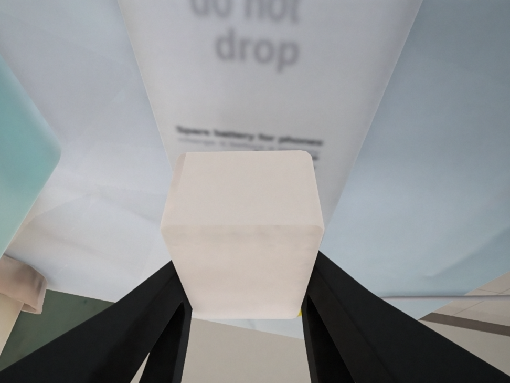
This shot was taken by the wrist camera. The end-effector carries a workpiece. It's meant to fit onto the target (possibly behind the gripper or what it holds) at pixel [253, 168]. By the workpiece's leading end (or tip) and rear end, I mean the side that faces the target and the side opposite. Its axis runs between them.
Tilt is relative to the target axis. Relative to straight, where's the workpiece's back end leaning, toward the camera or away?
It's leaning toward the camera.
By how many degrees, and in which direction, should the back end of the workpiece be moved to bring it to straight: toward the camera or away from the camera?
4°, away from the camera
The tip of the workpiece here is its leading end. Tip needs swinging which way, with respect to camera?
Toward the camera.
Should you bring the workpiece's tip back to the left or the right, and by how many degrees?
The right, 8°
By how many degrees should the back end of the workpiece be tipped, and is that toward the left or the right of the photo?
8°, toward the left.
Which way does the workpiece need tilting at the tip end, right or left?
Right
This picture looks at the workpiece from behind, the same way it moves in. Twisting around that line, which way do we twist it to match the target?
Clockwise.
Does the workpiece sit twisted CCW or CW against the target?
It sits twisted 2° CCW.
